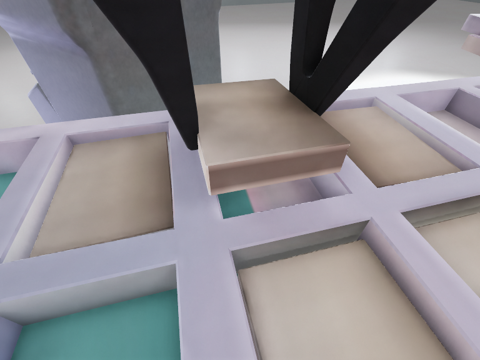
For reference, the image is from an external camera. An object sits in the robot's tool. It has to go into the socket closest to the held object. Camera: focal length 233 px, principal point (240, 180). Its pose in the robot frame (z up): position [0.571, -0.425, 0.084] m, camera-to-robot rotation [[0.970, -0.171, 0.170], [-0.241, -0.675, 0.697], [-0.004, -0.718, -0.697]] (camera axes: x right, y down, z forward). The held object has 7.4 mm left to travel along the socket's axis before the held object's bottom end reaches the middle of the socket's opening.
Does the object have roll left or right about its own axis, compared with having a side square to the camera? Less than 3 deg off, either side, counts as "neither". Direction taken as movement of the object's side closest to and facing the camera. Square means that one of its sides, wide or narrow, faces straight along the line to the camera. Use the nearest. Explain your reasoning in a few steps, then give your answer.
Across its bottom, its midline runs from (196, 143) to (299, 129)
Square to the camera, that would run from (196, 134) to (304, 137)
So it's rolled about 18° right
Answer: right
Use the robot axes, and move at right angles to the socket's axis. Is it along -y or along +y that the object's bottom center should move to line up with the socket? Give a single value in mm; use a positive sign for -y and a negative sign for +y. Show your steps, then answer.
Move right ≈ 4.1 mm, along [0.95, -0.32, 0.00]
Move to the far side ≈ 2.6 mm, along [0.32, 0.95, 0.00]
y: 4.1 × -0.32 + 2.6 × 0.95 = 1.2 mm
Answer: -1.2
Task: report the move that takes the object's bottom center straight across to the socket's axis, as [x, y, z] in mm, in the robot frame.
[4.7, 1.1, 0.0]
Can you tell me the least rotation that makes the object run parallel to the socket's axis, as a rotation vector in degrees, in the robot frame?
[3, -1, 0]
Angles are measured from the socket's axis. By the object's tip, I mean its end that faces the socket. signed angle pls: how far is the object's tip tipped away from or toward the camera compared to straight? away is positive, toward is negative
-3°
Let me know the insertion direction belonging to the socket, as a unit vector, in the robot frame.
[0.00, 0.00, -1.00]
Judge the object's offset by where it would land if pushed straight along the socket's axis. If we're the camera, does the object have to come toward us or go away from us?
away from us
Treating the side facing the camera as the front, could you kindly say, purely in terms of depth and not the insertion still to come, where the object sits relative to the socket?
In front of it
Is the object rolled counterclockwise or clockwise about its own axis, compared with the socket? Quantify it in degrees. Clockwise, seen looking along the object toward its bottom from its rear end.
counterclockwise, 1 deg
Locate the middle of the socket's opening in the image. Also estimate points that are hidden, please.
(260, 149)
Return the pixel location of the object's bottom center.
(250, 135)
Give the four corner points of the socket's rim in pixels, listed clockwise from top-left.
(198, 118), (283, 108), (351, 193), (222, 219)
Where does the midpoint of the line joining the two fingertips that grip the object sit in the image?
(249, 126)
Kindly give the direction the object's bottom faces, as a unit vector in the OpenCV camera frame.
[-0.01, 0.76, 0.65]
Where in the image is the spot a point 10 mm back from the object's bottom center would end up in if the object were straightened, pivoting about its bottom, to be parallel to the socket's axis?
(250, 108)
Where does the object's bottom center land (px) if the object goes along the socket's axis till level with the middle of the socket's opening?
(249, 152)
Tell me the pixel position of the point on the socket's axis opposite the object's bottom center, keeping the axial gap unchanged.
(262, 132)
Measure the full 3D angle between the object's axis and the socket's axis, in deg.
3 deg
